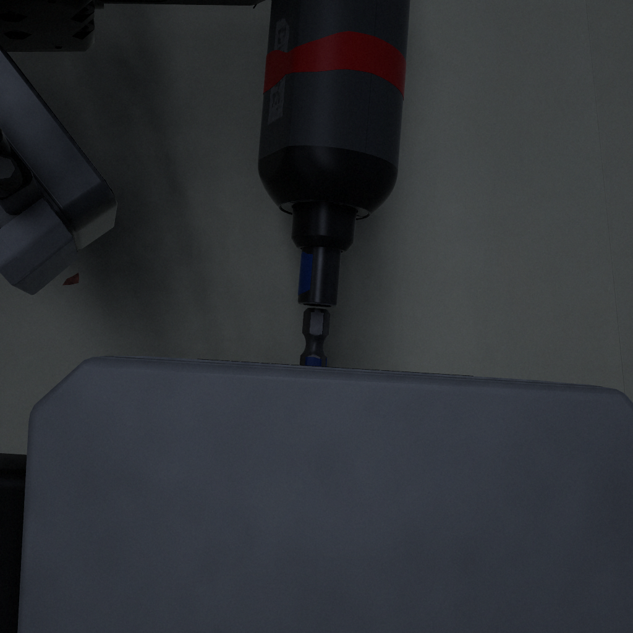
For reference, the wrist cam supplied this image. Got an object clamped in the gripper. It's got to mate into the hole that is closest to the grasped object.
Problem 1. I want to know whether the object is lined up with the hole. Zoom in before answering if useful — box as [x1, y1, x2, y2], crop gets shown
[270, 270, 370, 370]
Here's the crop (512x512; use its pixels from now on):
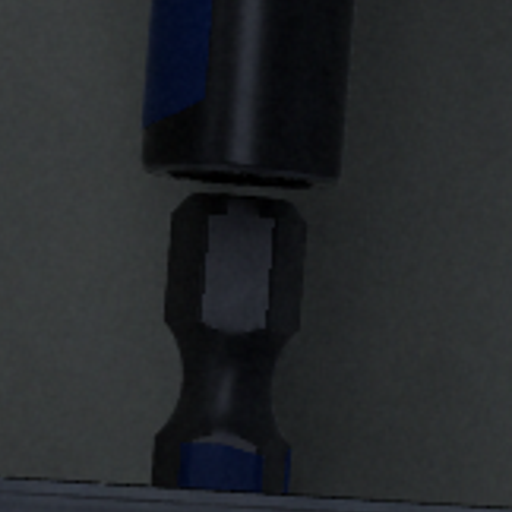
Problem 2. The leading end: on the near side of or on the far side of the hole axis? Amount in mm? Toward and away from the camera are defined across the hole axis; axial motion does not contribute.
Can't tell exactly from this view: somewhere between 2 mm to the near side and 9 mm to the far side. I'd look again from closer, or from another side.
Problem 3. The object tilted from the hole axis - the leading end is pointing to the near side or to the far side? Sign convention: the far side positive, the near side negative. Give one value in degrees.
-1
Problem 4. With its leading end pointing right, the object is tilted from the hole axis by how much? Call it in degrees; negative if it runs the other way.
0
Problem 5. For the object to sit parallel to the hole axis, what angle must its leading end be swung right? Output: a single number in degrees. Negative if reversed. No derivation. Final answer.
0
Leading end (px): (241, 197)
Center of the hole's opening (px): (240, 178)
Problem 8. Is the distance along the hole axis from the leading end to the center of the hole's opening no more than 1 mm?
Yes
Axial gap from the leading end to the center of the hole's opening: 1 mm
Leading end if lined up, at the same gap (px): (239, 191)
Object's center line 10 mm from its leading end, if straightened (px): (225, 388)
